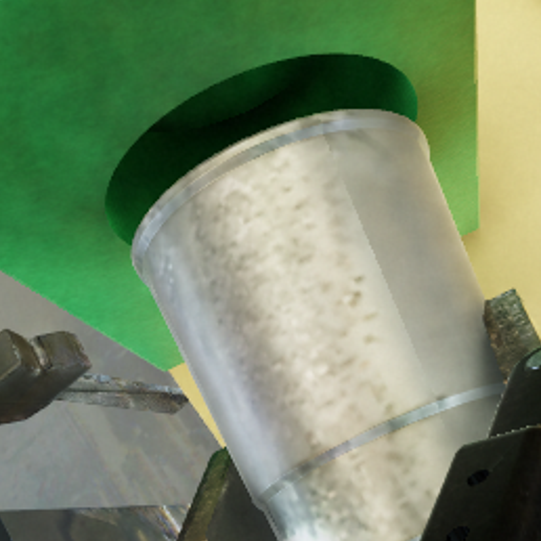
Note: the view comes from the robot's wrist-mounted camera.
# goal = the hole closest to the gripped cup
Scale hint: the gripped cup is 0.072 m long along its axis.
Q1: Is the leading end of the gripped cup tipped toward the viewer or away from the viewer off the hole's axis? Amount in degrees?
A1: Toward, 1°
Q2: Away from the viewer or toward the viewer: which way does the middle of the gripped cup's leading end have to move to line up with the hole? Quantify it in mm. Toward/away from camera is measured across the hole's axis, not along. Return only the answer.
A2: Toward, 4.7 mm
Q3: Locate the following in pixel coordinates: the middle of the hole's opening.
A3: (267, 169)
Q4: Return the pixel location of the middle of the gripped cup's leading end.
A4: (282, 208)
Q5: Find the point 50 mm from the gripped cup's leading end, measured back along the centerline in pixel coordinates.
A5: (384, 433)
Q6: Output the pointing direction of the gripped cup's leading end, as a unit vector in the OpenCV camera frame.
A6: [-0.38, -0.85, 0.37]
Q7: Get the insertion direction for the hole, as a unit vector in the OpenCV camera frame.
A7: [-0.37, -0.84, 0.39]
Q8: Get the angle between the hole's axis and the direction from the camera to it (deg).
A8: 62°
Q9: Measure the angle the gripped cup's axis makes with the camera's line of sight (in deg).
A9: 66°
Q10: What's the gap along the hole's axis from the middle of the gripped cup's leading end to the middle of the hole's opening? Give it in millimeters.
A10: 7.2 mm
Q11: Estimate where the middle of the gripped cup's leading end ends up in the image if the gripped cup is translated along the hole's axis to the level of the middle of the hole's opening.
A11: (269, 180)
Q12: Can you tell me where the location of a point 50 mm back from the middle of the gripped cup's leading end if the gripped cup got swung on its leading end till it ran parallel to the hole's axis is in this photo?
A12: (381, 433)
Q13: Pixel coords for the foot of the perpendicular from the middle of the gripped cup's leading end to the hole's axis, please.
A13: (280, 198)
